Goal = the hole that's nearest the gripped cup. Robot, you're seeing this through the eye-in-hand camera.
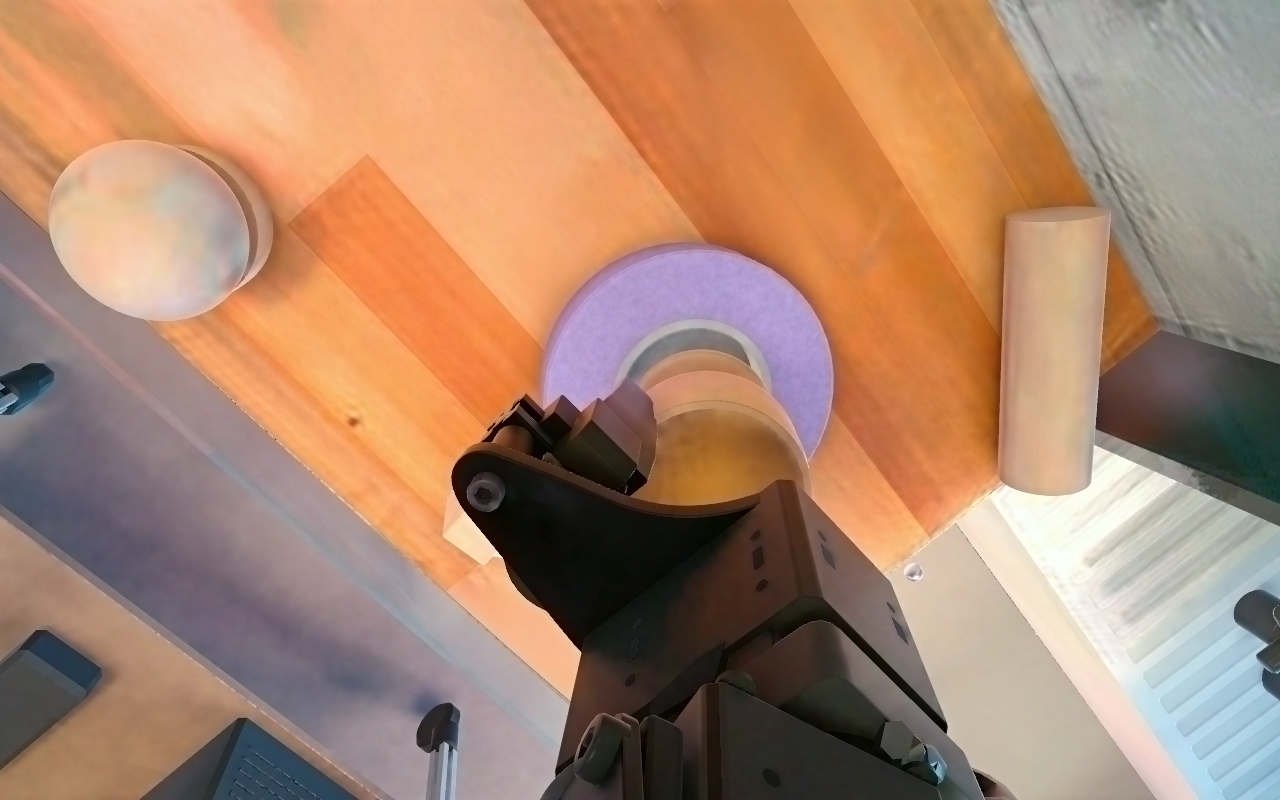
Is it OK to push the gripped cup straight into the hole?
No. Tilt the gripped cup's rear end 12 deg right, pivoting on its leading end. Move the gripped cup 2.9 mm toward the top of the picture. Then slide it straight in.
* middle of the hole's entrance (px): (692, 399)
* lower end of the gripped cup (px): (700, 420)
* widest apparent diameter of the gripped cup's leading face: 147 px
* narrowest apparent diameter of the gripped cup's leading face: 138 px
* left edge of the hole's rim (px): (620, 403)
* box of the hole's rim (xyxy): [620, 328, 763, 467]
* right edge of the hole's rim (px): (763, 395)
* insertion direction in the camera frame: [-0.17, -0.31, 0.94]
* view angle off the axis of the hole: 23 deg
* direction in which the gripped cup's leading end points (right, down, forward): [0.03, -0.29, 0.96]
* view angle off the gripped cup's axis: 19 deg
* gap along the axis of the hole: 10.6 mm
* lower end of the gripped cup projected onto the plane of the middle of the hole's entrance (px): (692, 408)
